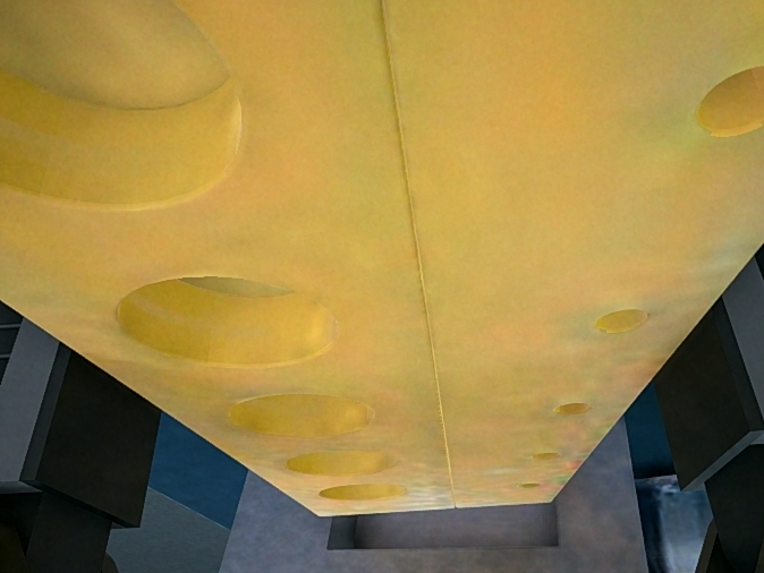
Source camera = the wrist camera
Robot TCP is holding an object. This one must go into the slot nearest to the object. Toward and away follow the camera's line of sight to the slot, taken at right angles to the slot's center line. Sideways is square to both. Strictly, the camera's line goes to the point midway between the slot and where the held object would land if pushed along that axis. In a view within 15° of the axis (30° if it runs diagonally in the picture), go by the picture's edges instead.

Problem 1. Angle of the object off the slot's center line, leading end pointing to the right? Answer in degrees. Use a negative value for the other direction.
-2
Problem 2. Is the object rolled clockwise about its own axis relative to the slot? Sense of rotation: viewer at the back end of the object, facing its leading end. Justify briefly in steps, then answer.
Across its leading end, its midline runs from (320, 475) to (545, 462)
Matched to the slot, that would run from (320, 466) to (546, 471)
So it's rolled about 5° anticlockwise
Answer: No
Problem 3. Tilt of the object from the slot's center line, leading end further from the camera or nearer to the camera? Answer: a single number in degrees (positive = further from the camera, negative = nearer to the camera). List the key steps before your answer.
If it were straight, the object would be seen about 31° from end-on
It's seen about 12° from end-on
Its back end leans 31 - 12 = 19° nearer to the camera, so its leading end points further from the camera
Answer: 19
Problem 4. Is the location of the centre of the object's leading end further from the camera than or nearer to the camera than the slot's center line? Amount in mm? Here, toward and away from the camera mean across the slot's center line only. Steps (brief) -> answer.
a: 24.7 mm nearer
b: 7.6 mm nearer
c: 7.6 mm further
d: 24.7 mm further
Leading end at (432, 469), slot at (440, 507)
Gap along the axis ≈ 9.7 mm
Pushed straight in, it lands at (439, 483)
Its miss has a component of 22.2 px further from the camera
Scale that way ≈ 2.94 px/mm
Offset = 22.2 / 2.94 = 7.6 mm
Answer: c
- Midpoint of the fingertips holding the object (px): (395, 224)
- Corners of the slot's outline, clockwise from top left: (340, 474), (554, 465), (559, 546), (326, 550)
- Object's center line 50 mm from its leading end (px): (421, 422)
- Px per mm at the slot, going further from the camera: 3.0
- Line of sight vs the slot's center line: 27°
